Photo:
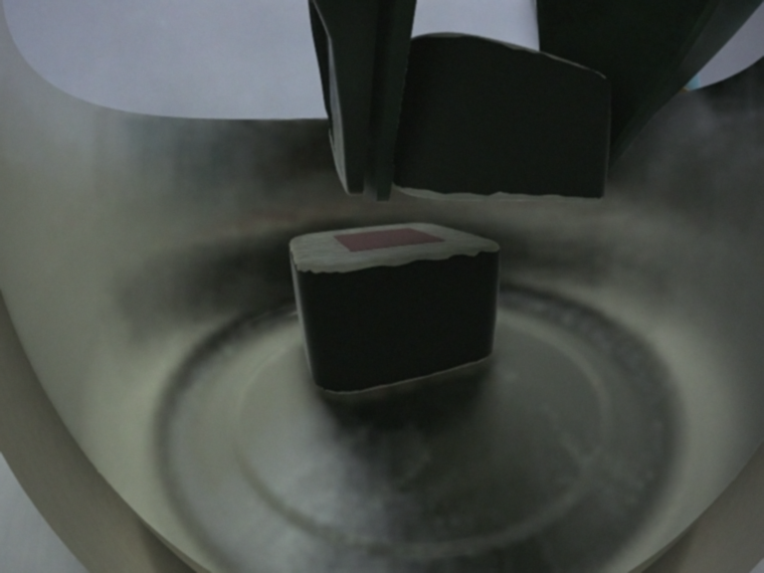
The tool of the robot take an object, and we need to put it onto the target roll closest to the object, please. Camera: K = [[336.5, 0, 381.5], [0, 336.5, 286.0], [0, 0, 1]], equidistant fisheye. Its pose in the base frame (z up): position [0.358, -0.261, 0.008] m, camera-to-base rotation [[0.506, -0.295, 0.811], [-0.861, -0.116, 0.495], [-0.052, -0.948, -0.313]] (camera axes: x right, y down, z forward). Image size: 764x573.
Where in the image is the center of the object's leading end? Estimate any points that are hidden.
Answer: [477, 184]
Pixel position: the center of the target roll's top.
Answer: [382, 237]
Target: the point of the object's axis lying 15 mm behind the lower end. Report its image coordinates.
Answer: [479, 111]
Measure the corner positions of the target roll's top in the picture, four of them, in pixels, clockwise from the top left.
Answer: [285, 235], [426, 220], [517, 245], [296, 272]
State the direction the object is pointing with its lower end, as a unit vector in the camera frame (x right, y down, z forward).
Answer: [0.01, 0.91, 0.41]
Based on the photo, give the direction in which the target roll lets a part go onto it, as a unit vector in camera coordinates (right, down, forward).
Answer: [0.05, 0.95, 0.31]
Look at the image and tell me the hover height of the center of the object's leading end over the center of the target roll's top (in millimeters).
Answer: 12
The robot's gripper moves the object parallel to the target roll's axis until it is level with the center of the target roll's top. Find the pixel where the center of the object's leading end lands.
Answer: [477, 240]
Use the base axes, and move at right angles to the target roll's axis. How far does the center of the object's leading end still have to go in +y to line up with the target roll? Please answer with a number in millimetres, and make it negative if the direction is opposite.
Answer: 21
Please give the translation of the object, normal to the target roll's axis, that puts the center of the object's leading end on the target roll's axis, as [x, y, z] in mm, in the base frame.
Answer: [-2.8, 21.3, 0.0]
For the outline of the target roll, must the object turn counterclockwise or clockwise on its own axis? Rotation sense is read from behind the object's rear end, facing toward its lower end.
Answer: Counterclockwise
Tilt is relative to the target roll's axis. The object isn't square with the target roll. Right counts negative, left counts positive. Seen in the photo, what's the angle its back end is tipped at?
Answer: -3°
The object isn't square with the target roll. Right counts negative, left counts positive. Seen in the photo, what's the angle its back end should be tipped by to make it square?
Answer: 3°
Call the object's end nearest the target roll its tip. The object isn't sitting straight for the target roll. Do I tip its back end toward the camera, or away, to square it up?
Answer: Away
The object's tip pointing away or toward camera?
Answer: away
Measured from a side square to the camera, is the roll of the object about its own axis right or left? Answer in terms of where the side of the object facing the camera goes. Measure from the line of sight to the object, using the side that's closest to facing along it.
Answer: Right
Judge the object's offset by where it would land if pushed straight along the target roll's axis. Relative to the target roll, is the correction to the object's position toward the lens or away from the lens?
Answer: Away from the lens
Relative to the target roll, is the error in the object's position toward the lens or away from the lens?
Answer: Toward the lens
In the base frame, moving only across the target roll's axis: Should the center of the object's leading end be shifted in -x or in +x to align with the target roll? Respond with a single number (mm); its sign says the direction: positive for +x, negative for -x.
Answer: -3
